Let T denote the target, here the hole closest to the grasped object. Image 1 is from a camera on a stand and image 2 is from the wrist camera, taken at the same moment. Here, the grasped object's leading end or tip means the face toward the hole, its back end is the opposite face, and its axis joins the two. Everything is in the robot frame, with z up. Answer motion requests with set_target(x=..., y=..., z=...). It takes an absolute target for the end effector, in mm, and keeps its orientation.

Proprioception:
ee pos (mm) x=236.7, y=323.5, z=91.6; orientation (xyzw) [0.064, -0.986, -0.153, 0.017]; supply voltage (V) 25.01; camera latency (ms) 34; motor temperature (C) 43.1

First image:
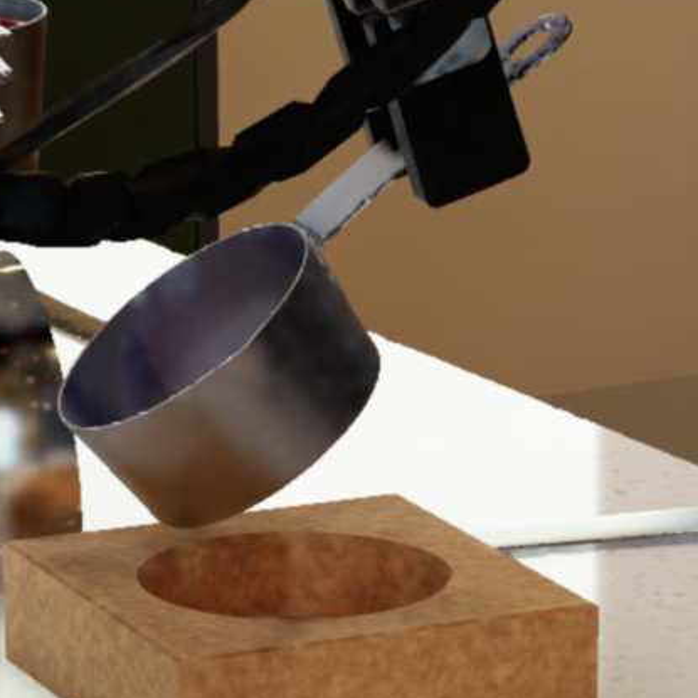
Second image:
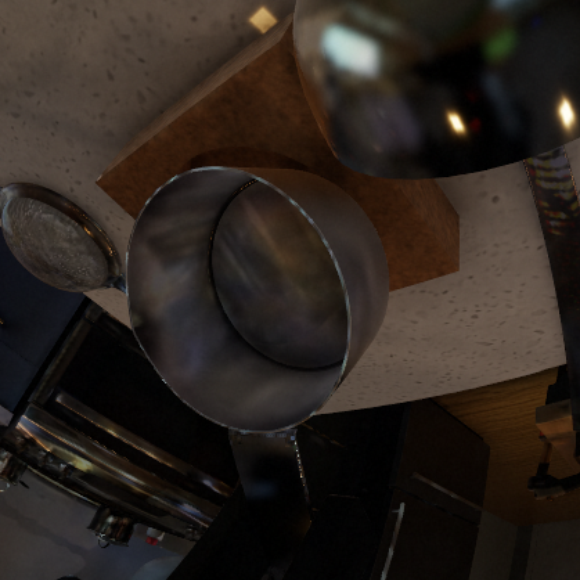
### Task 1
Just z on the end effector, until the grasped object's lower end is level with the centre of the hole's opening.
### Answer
set_target(x=236.7, y=323.5, z=70.1)
